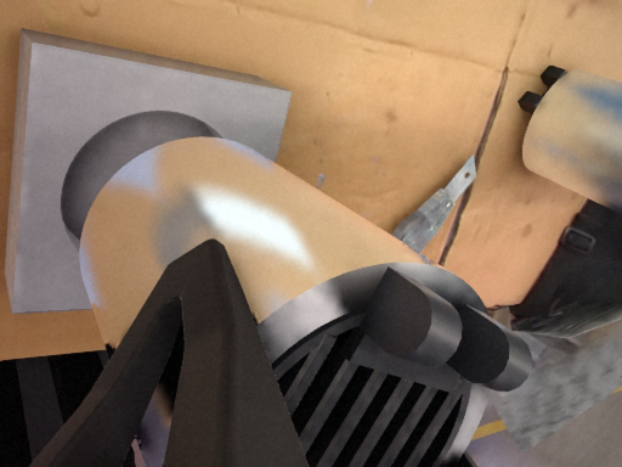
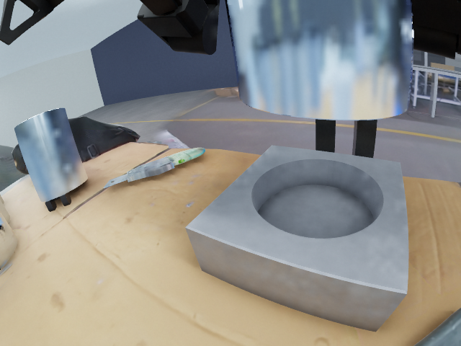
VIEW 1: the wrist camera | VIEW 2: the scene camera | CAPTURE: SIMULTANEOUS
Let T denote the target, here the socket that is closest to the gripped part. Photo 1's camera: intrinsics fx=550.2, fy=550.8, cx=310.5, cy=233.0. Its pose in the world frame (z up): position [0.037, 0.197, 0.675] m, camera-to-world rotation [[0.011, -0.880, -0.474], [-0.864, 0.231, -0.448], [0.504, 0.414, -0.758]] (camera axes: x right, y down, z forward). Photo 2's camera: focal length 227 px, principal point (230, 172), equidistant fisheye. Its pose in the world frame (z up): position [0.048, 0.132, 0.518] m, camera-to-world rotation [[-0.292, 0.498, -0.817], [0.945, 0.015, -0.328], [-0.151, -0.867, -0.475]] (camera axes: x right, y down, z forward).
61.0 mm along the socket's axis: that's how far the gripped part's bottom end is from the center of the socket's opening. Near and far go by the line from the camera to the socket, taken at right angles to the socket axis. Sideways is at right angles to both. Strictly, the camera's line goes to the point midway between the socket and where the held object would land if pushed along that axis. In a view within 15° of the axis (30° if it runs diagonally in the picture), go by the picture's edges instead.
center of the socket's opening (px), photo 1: (158, 200)
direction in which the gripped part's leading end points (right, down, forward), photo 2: [0.14, 0.83, 0.53]
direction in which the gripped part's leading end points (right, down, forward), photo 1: [-0.48, -0.37, 0.80]
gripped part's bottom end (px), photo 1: (198, 246)
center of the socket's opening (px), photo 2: (318, 189)
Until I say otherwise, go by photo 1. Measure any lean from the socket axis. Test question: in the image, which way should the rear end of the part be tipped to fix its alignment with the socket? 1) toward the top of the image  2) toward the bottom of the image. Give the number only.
2
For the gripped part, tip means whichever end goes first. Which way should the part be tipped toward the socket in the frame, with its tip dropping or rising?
rising
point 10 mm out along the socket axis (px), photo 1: (165, 208)
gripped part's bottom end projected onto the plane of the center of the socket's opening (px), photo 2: (322, 195)
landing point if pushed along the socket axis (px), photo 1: (152, 189)
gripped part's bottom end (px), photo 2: (324, 91)
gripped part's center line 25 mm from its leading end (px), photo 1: (221, 274)
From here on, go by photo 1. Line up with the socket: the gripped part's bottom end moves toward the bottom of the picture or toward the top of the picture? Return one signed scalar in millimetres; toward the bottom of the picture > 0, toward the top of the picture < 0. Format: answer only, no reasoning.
6.2
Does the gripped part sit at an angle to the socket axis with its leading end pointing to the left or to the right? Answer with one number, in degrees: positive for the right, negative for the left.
2
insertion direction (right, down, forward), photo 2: [0.15, 0.87, 0.47]
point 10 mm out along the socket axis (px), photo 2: (318, 175)
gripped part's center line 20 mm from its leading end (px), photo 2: (323, 50)
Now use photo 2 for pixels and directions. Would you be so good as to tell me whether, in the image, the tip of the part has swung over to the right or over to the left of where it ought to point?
It has swung 2° over to the left.
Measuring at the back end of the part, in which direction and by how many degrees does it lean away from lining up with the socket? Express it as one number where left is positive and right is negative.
-2°
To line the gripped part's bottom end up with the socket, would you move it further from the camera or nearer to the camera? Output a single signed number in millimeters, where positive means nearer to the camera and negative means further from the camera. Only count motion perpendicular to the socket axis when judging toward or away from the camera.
-6.0
